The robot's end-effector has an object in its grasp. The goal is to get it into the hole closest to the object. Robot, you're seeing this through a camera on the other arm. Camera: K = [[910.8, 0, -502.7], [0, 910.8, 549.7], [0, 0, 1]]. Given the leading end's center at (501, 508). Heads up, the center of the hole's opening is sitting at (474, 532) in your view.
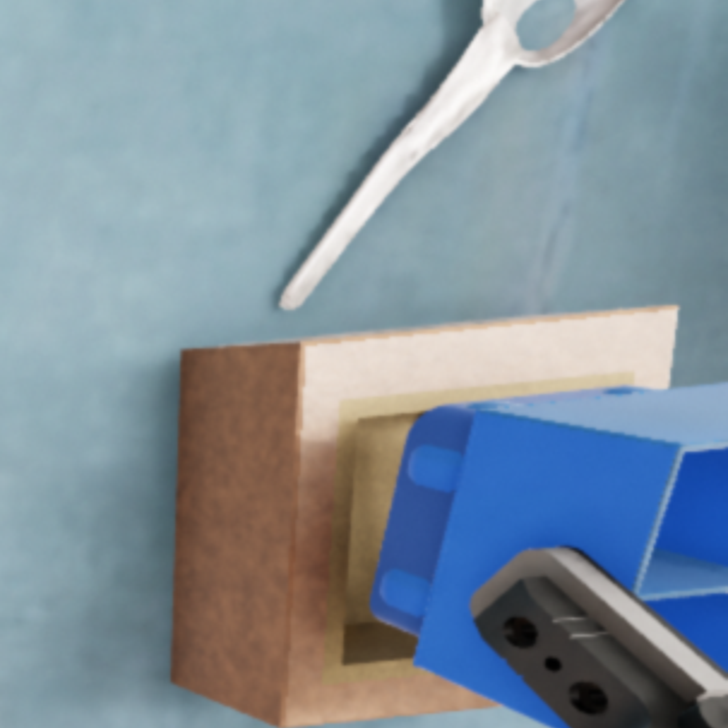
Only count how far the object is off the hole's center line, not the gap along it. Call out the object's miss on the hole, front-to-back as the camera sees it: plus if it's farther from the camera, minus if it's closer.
-9.7 mm

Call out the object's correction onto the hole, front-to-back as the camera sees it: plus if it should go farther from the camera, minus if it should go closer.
+9.7 mm

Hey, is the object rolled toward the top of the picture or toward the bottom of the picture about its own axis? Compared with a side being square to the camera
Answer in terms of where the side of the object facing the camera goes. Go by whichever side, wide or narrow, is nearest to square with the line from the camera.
Down

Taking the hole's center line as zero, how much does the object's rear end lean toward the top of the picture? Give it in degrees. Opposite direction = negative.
-9
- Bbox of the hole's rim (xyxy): [341, 392, 613, 665]
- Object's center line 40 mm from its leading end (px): (702, 562)
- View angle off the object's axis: 51 degrees
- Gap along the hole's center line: 13.0 mm
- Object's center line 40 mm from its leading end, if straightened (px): (713, 532)
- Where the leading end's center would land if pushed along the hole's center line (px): (448, 502)
